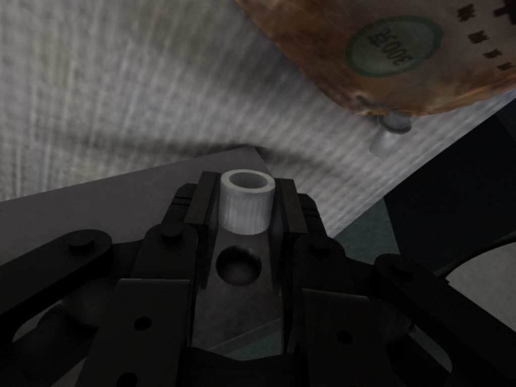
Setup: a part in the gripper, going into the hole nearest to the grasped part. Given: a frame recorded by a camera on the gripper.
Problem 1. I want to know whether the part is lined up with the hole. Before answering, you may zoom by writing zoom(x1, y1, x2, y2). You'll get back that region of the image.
zoom(180, 170, 360, 350)
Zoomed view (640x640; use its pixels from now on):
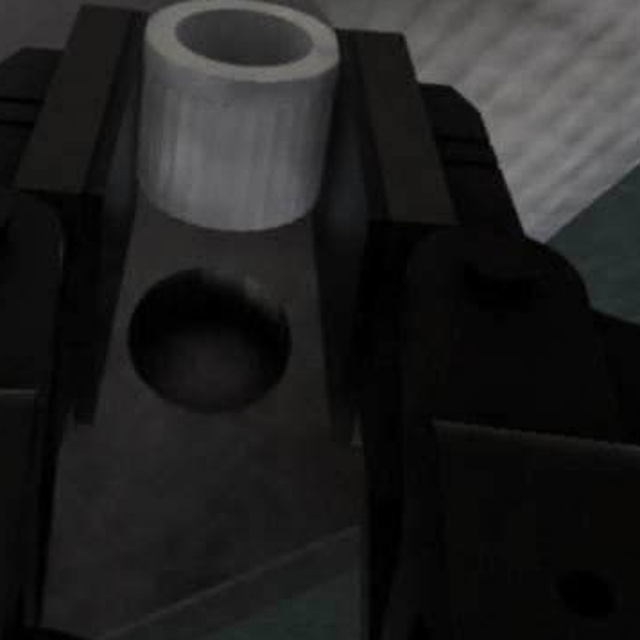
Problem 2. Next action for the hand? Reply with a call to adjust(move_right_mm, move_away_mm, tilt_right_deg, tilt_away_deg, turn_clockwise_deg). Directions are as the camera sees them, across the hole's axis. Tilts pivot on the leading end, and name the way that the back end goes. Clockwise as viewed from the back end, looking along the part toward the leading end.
adjust(-0.1, 0.0, 0, -22, 0)
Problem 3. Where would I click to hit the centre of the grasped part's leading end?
x=228, y=183
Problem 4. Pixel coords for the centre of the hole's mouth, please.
x=210, y=336
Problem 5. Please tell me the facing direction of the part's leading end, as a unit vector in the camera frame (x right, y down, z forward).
[-0.11, 0.89, 0.44]
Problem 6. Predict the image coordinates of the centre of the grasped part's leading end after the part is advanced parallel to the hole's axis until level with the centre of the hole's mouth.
x=210, y=337
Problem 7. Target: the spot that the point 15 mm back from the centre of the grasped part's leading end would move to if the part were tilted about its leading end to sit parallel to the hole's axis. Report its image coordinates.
x=239, y=86
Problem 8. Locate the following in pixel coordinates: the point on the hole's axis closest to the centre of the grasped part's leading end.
x=227, y=183
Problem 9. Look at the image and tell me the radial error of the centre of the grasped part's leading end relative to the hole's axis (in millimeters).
0.1 mm
